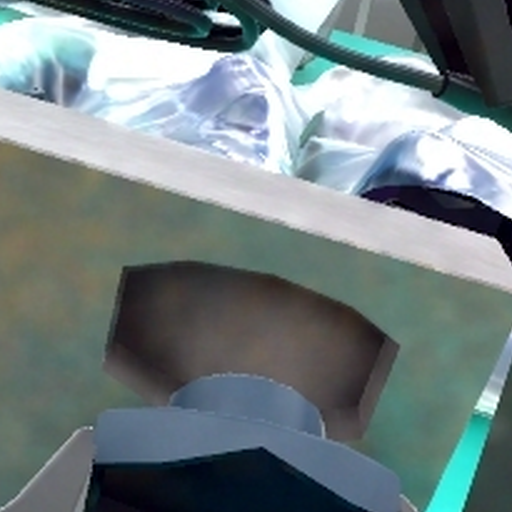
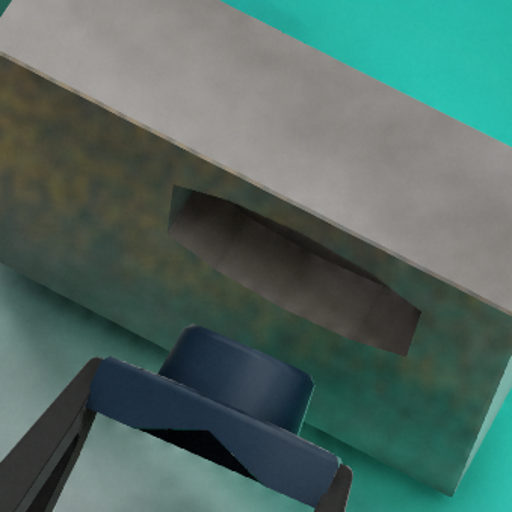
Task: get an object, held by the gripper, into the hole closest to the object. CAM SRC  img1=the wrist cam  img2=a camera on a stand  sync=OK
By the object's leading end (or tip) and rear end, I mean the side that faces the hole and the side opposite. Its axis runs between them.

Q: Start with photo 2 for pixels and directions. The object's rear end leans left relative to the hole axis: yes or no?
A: No
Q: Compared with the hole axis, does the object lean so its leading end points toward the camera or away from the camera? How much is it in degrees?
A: Toward, 21°
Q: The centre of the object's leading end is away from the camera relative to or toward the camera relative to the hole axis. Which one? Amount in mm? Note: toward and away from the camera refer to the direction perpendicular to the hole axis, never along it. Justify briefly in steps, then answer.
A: Photo 2: leading end at (252, 350), hole at (291, 271)
Photo 1: leading end at (246, 414), hole at (248, 357)
Let g be the gap along the axis, d the offset away from photo 2's camera, and s the offset to the right in photo 2
s ≈ 1.3 mm
In photo 2 it looks 17.2 mm out along the axis: 0.91 g + 0.42 d = 17.2
In photo 1 it looks 10.1 mm out along the axis: 0.44 g + 0.85 d + 0.28 s = 10.1
Solving: g = 17.9 mm, d = 2.2 mm
Answer: Away, 2.2 mm
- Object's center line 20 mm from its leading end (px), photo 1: (237, 508)
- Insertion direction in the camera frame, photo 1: [0.03, -0.53, 0.85]
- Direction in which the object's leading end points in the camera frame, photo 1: [0.06, -0.81, 0.59]
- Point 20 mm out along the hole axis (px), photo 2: (244, 351)
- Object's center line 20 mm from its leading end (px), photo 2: (211, 442)
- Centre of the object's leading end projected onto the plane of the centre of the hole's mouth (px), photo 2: (294, 278)
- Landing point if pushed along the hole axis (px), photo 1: (250, 369)
